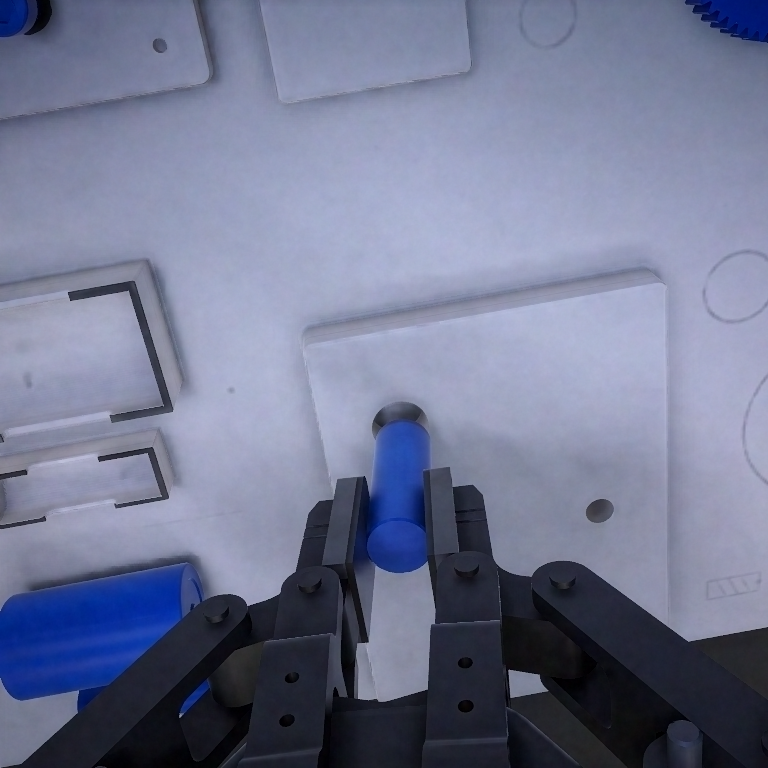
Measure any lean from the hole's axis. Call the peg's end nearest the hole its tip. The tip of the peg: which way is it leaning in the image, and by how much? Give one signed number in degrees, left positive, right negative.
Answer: -7.2°

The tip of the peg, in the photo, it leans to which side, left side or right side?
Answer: right
